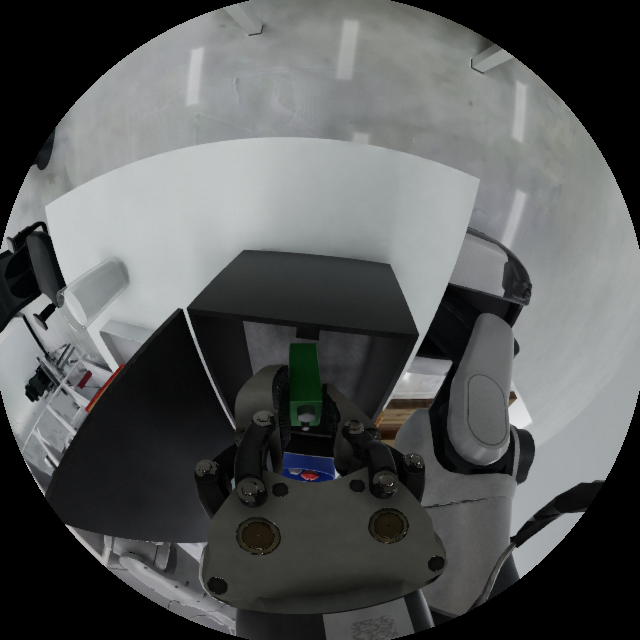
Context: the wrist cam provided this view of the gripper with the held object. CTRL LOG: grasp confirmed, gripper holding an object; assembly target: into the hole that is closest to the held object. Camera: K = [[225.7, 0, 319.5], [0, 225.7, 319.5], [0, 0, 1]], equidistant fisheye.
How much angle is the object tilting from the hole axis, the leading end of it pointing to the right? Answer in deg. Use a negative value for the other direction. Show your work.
Leading end at [302, 357]
50 mm back along its center line: [305, 415]
If it were straight, that would be at [290, 415]
The difference has a component of 14.2 px to the right
At about 1.67 px/mm, that's 14.2 / 1.67 = 8.5 mm
Its tail end leans asin(8.5 / 50) = 10° that way, so its leading end points to the left
Final answer: -10
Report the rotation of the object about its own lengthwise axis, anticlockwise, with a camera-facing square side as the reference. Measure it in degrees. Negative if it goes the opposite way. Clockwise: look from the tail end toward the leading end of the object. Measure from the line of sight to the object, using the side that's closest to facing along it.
-3
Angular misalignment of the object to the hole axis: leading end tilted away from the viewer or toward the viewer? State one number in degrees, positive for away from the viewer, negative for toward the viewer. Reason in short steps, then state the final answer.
If it were straight, the object would be seen about 47° from end-on
It's seen about 45° from end-on
Its tail end leans 47 - 45 = 2° toward the viewer, so its leading end points away from the viewer
Final answer: 2
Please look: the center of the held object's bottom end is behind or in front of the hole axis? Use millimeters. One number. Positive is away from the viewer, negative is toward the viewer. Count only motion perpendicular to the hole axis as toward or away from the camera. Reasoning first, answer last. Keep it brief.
Leading end at [302, 357], hole at [308, 325]
Gap along the axis ≈ 35.8 mm
Pushed straight in, it lands at [308, 327]
Its miss has a component of 1.5 px away from the viewer
Scale that way ≈ 0.89 px/mm
Offset = 1.5 / 0.89 = 1.7 mm
Final answer: 1.7
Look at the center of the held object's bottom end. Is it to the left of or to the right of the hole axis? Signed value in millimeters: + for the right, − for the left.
0.8
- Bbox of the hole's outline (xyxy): [295, 308, 321, 340]
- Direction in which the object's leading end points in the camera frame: [-0.09, -0.58, 0.81]
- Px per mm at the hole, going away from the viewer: 0.9
